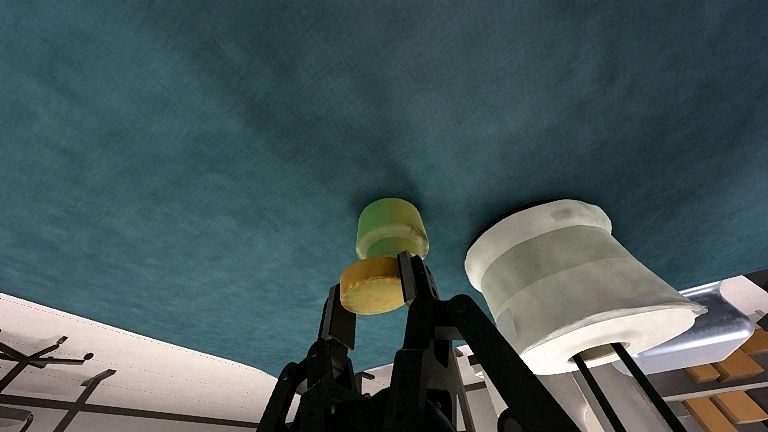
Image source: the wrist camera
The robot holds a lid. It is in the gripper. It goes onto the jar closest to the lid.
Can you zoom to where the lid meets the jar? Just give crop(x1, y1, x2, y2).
crop(280, 170, 440, 330)
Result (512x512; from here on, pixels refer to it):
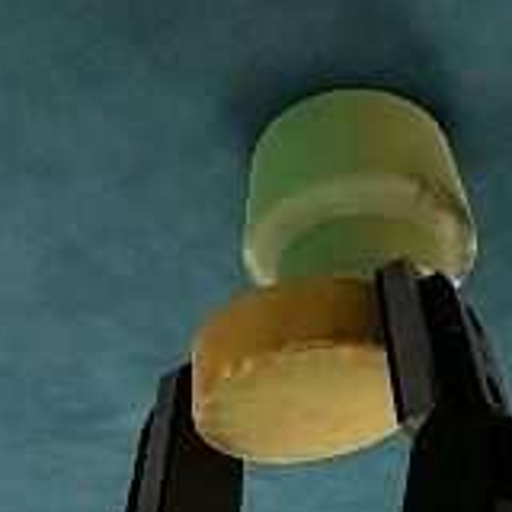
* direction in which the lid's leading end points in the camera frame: [-0.16, -0.68, 0.71]

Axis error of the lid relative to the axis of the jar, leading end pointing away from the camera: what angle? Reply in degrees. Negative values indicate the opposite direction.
-3
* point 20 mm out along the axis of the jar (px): (374, 397)
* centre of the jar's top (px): (366, 317)
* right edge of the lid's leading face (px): (413, 325)

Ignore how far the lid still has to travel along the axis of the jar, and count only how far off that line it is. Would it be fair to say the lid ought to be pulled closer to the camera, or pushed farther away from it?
pushed
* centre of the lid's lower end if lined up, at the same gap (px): (371, 361)
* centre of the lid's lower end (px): (305, 344)
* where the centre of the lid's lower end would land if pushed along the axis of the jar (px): (303, 300)
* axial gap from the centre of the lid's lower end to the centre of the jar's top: 11.4 mm

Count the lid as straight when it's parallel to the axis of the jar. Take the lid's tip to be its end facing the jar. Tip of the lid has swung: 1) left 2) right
1

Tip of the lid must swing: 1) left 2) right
2
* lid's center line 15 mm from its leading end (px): (315, 410)
